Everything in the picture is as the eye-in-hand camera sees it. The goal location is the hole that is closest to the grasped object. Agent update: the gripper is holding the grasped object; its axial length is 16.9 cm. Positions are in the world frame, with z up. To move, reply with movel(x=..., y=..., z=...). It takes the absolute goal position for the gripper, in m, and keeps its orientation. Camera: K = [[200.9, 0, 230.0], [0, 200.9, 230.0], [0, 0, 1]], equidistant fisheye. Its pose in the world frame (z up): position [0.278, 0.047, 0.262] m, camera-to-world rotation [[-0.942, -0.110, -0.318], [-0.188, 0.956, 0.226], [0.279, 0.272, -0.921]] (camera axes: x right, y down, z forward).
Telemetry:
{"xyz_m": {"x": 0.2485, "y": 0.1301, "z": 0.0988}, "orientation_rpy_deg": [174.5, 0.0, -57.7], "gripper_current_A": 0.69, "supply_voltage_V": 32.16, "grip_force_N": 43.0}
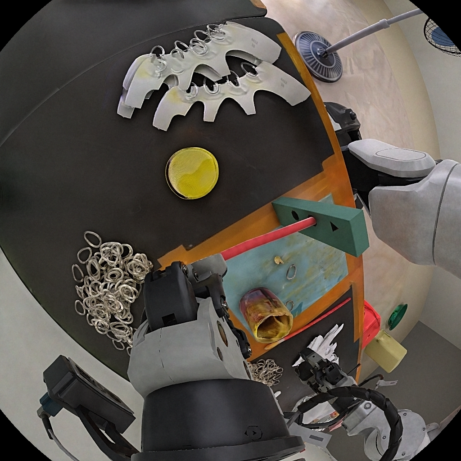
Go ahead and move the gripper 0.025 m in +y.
movel(x=0.2485, y=0.1551, z=0.0988)
